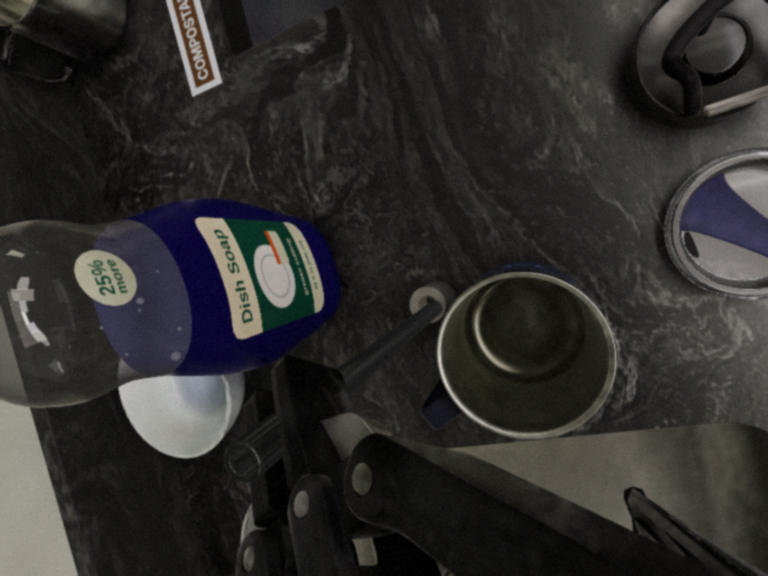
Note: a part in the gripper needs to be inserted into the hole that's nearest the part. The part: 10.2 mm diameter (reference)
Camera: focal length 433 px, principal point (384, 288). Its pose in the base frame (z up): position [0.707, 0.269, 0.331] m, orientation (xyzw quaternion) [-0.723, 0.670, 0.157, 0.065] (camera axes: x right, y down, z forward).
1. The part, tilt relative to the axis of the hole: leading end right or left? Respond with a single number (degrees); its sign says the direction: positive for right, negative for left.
0.5
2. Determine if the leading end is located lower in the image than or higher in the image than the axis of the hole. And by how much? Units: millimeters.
lower, 1.4 mm
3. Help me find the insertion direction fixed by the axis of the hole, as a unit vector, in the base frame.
[0.00, 0.00, -1.00]
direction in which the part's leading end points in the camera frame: [0.32, -0.13, 0.94]
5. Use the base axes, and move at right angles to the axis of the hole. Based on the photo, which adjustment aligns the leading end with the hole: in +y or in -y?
+y
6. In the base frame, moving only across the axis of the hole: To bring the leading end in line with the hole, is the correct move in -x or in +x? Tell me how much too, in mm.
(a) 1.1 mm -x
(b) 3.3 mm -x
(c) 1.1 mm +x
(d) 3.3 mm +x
c
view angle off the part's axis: 15.6°
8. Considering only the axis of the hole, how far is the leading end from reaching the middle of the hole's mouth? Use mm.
Unclear from this far: probably 0 to 10 mm. A closer look would settle it.
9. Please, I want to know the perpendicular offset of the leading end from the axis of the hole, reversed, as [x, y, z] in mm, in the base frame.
[1.1, 5.9, 0.0]
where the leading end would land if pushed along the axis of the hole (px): (435, 307)
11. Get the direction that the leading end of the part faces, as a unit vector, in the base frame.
[0.01, -0.01, -1.00]
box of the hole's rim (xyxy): [418, 295, 436, 314]
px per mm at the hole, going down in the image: 1.4
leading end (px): (435, 308)
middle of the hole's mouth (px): (427, 305)
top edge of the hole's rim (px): (427, 295)
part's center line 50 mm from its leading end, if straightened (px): (417, 321)
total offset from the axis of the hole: 6.0 mm
